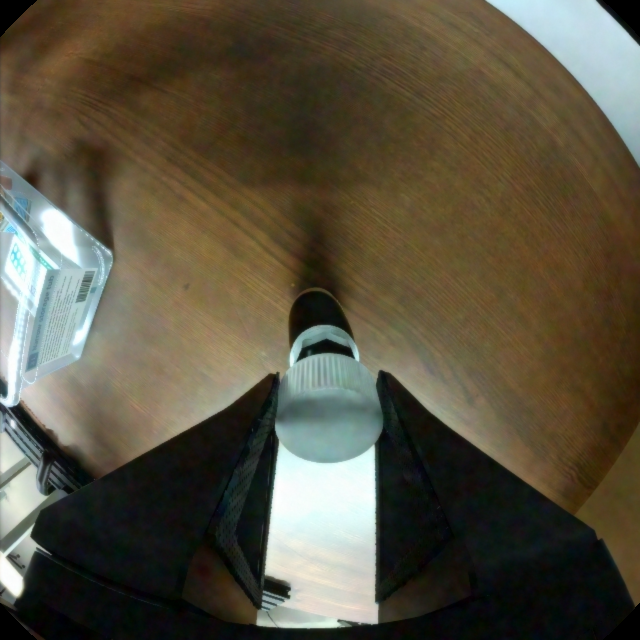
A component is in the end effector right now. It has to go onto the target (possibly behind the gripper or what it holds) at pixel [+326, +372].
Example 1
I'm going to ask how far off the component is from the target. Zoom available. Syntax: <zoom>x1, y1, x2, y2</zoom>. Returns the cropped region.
<zoom>240, 270, 430, 460</zoom>
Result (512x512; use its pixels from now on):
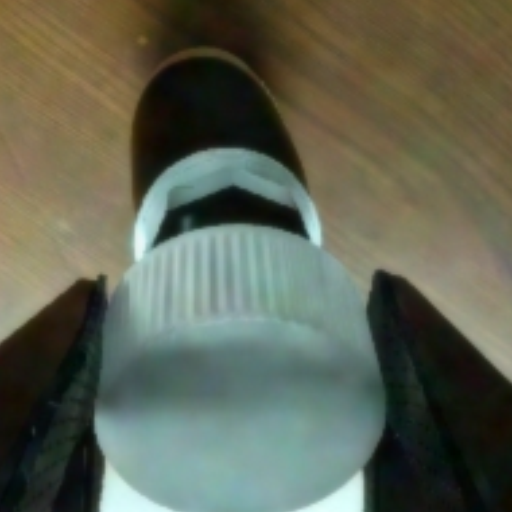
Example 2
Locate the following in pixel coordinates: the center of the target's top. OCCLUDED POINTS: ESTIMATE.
x=232, y=275
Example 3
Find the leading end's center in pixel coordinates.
x=235, y=336
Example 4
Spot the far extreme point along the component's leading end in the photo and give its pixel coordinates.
x=248, y=428
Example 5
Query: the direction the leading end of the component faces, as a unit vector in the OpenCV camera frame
[-0.02, -0.40, 0.92]
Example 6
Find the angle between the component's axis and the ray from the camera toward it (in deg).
38
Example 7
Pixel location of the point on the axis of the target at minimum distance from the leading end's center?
x=239, y=323
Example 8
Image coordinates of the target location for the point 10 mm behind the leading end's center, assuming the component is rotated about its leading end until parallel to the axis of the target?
x=240, y=374
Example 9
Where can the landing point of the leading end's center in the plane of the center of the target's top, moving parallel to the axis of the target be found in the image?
x=229, y=286
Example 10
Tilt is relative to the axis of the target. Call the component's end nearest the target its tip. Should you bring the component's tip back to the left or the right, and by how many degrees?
The left, 2°
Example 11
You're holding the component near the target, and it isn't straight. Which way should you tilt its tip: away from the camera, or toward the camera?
away
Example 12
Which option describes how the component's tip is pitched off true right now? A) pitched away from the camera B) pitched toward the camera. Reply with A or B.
B
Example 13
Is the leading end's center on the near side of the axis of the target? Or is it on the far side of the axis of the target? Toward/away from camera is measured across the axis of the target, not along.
Far side
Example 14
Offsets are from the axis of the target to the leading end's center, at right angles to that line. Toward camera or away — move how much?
2 mm toward the camera.
